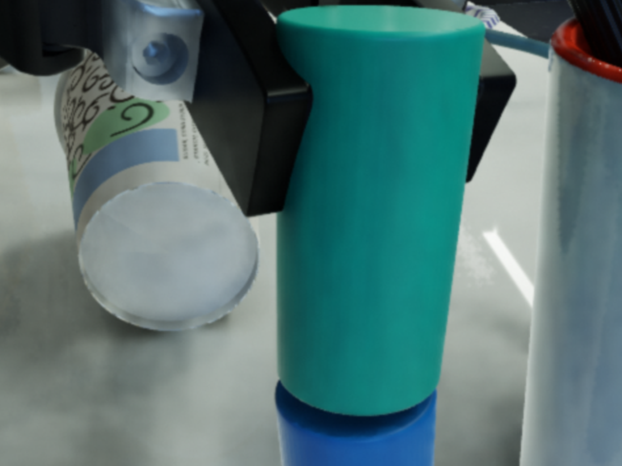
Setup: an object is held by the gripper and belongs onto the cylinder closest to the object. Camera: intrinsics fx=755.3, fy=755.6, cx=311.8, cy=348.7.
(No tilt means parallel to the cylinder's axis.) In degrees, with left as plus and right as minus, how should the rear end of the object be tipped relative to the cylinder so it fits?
+4°

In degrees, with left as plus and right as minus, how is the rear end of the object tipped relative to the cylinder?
-4°

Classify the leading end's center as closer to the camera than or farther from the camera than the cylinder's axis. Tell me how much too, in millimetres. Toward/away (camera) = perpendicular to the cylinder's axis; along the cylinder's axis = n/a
1 mm farther

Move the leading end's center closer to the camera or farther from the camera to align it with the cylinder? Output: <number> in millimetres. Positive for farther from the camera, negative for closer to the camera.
-1

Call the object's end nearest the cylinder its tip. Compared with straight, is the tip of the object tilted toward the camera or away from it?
The tip is tilted 3° toward the camera.

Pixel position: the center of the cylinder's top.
(355, 386)

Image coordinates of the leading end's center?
(357, 370)

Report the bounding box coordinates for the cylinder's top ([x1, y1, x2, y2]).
[274, 342, 436, 439]

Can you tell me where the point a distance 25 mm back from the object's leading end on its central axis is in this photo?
(365, 241)

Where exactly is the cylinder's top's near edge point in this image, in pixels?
(356, 440)

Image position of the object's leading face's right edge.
(439, 373)

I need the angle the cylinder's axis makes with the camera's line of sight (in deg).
53

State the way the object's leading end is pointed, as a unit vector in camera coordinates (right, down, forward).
[-0.02, 0.86, 0.51]

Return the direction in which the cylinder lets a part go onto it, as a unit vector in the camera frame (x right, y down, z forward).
[0.05, 0.83, 0.56]

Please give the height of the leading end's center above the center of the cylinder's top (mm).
3

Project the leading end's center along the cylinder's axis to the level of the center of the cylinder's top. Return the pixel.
(358, 384)

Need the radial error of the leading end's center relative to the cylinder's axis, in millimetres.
1
